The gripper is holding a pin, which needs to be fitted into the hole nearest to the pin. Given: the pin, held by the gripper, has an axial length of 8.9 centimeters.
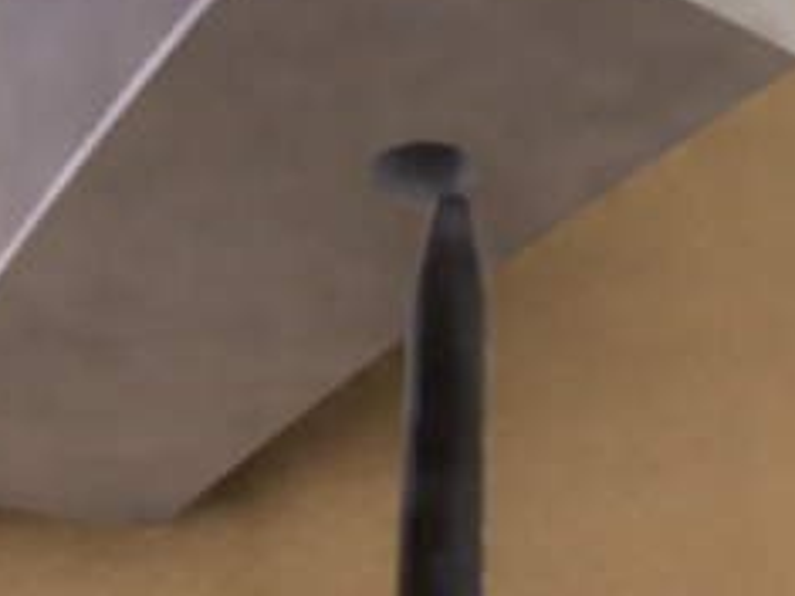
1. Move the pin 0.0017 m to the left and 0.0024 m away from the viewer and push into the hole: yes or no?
No. Tilt the pin's back end 3° to the right and 7° away from the viewer, pivoting on its leading end. Then make that move, and slide it straight in.
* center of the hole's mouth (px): [423, 171]
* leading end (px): [452, 197]
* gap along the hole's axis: 0.0037 m
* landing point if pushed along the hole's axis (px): [449, 149]
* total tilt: 8°
